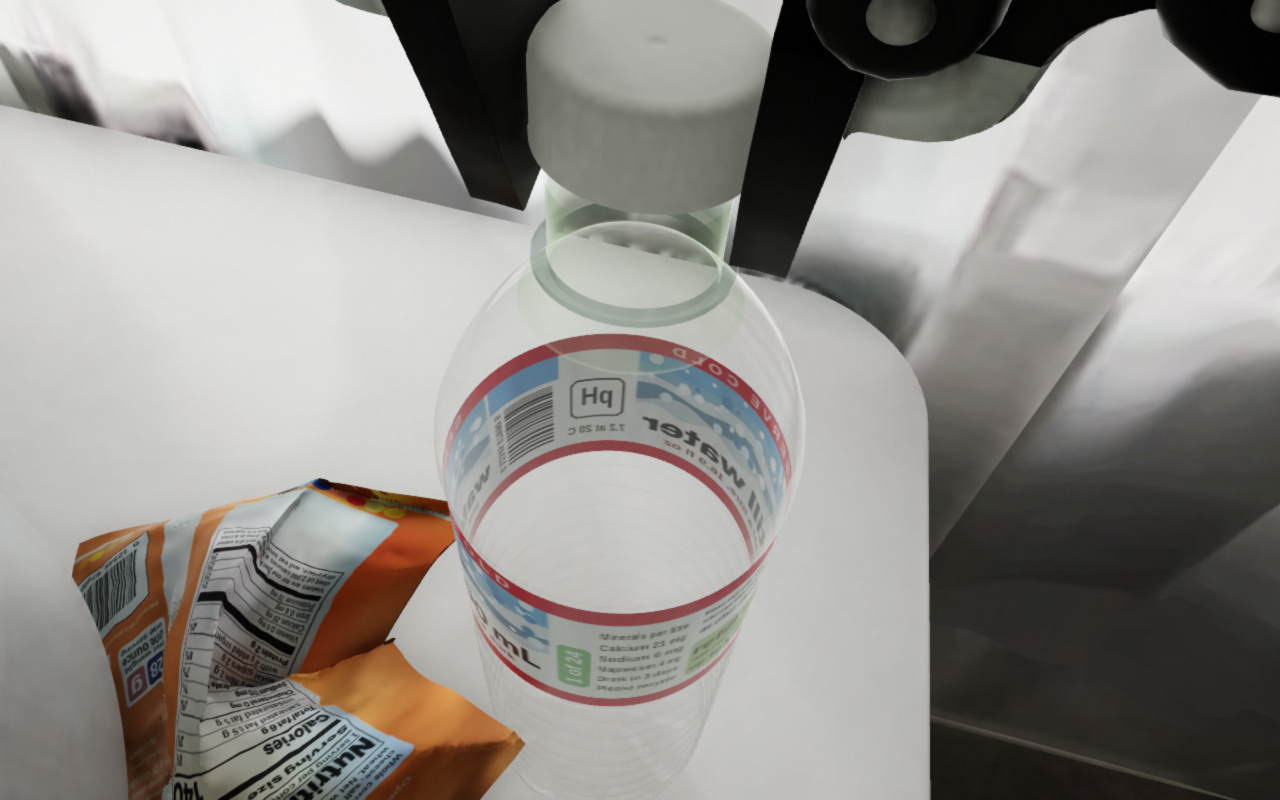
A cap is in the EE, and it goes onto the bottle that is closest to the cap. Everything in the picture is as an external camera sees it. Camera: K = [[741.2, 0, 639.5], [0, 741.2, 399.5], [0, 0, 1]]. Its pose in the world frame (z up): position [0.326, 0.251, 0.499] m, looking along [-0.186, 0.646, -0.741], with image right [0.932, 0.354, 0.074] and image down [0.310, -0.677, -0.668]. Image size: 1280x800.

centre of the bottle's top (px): (635, 249)
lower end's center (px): (648, 136)
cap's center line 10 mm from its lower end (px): (656, 52)
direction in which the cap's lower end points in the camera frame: [-0.08, 0.59, 0.80]
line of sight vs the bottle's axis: 54°
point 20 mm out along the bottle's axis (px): (647, 108)
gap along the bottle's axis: 0.018 m
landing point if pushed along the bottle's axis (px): (637, 260)
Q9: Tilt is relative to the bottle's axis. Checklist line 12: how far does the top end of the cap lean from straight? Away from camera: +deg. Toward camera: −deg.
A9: -6°
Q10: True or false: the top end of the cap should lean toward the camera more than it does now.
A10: False
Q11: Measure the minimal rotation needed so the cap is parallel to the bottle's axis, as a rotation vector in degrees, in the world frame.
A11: [-5, -2, 0]
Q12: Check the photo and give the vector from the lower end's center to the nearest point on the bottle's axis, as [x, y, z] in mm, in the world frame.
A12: [-1.1, 2.2, 0.0]
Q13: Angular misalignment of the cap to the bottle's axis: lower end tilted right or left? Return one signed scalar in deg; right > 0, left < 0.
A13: 0
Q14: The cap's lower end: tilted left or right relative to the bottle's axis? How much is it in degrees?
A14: 0°
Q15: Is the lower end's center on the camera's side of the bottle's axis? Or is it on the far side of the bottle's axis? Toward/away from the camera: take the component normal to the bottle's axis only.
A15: camera's side
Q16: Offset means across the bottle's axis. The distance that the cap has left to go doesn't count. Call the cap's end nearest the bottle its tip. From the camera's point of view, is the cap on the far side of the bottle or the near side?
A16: The near side
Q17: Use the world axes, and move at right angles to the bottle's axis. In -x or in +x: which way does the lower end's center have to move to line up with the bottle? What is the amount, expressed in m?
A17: -x, 0.001 m
